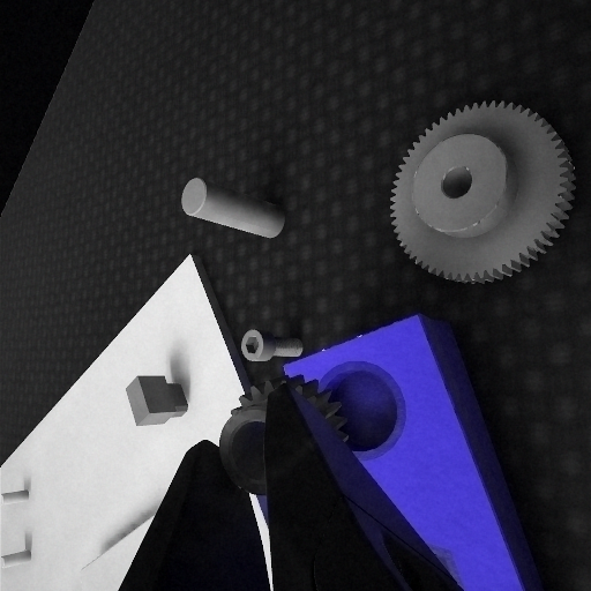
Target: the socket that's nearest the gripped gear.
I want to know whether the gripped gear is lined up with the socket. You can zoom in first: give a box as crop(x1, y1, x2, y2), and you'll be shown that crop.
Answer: crop(230, 280, 500, 550)
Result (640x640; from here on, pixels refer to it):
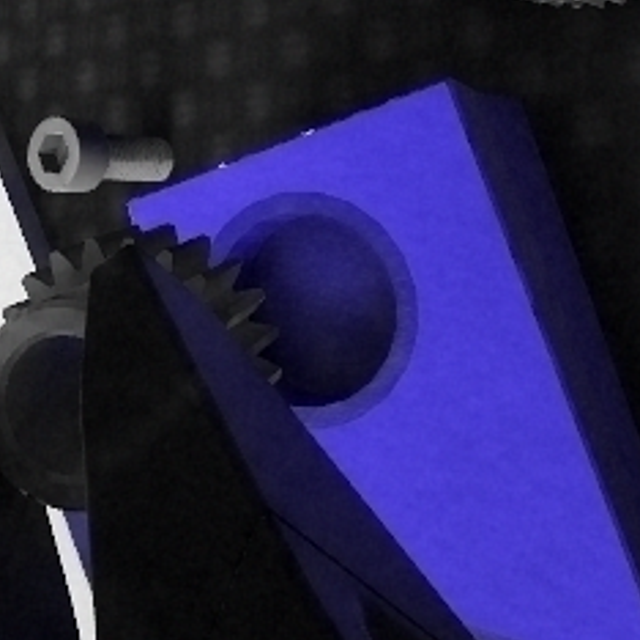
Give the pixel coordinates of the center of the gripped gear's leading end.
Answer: (158, 349)
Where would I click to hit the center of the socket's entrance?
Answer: (302, 308)
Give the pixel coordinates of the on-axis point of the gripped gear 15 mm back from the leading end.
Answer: (93, 389)
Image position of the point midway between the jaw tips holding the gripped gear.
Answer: (61, 358)
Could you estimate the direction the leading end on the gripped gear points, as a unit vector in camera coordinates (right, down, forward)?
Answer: [0.34, 0.03, 0.94]
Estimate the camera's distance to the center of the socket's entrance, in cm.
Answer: 17.1 cm
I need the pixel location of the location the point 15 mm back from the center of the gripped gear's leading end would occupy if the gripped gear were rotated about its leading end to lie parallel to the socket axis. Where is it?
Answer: (82, 367)
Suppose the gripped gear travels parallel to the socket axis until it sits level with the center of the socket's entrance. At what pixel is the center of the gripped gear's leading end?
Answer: (334, 307)
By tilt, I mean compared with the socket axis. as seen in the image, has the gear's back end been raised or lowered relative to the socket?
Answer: it's been lowered.
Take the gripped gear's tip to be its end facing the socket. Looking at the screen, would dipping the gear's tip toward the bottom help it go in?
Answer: Yes
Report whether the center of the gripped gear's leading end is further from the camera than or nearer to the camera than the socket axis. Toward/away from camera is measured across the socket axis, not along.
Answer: nearer
